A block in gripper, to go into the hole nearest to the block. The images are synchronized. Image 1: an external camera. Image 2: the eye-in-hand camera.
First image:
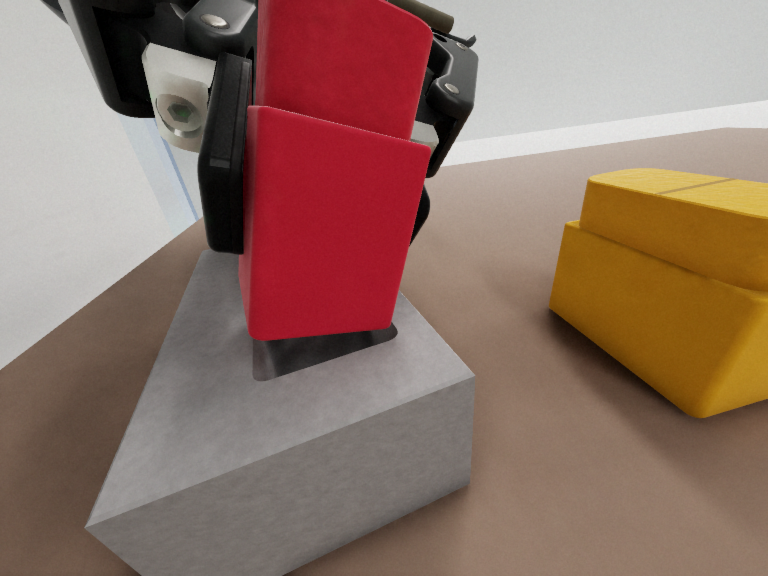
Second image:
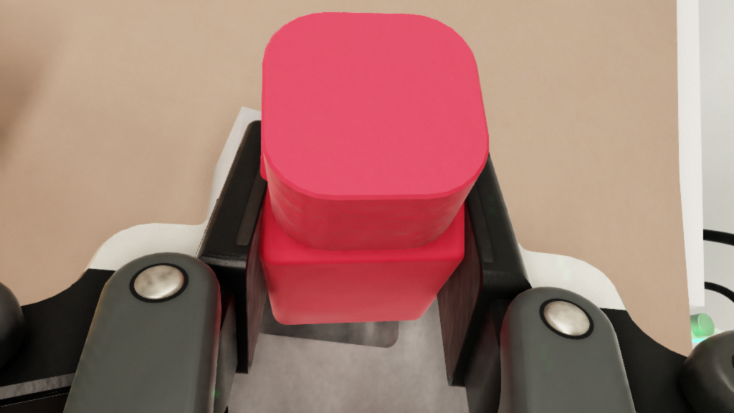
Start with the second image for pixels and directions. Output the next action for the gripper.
Swing the block's rear end 18° right and 3° down in the image, pivoting on its leading end. Twist it 6° clockwise, as seen from its rear end. Move the block 1 mm down in the image. Then guide it straight in.

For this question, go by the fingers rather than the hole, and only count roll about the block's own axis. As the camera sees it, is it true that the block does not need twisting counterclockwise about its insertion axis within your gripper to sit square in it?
Yes

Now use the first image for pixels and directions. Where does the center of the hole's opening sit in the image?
[318, 319]

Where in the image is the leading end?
[311, 299]

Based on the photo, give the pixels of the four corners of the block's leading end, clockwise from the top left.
[237, 272], [348, 273], [394, 329], [249, 343]

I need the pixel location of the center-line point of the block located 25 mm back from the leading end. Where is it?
[324, 195]

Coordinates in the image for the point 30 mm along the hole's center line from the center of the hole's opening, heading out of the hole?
[288, 204]

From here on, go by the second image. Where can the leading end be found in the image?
[347, 249]

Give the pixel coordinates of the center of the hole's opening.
[332, 264]

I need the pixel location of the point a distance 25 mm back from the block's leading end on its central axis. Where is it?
[356, 201]

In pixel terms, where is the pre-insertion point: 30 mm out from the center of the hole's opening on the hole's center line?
[393, 223]

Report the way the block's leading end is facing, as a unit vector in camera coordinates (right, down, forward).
[-0.09, 0.40, 0.91]

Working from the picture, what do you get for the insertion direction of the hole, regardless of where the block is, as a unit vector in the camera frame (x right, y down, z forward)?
[-0.40, 0.32, 0.86]

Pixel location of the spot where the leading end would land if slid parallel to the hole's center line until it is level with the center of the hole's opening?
[335, 258]

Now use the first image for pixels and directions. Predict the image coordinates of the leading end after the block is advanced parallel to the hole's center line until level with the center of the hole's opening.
[317, 323]
